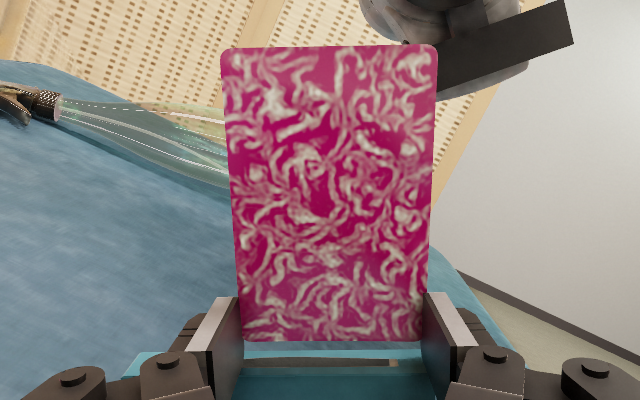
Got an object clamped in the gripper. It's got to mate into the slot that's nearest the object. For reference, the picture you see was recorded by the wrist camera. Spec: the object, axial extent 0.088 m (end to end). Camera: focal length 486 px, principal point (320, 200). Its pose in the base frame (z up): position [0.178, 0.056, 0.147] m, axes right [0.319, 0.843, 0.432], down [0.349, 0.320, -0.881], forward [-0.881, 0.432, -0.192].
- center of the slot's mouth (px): (290, 361)
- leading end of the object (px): (332, 341)
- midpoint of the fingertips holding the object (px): (331, 327)
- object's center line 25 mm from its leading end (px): (331, 267)
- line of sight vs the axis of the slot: 60°
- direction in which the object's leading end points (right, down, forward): [0.02, 0.96, 0.29]
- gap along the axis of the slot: 6.0 mm
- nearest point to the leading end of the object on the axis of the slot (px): (289, 344)
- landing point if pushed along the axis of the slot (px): (332, 358)

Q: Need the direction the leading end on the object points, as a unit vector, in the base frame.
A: [0.09, 0.45, -0.89]

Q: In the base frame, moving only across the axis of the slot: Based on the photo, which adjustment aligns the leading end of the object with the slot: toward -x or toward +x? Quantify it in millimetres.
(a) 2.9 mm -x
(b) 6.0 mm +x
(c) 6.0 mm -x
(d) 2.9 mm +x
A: a

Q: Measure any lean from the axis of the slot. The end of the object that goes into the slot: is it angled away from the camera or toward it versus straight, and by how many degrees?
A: Away from the camera, 5°

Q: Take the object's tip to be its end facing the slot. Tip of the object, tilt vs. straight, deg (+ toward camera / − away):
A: -5°

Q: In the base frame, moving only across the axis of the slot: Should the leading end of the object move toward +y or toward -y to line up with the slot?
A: -y
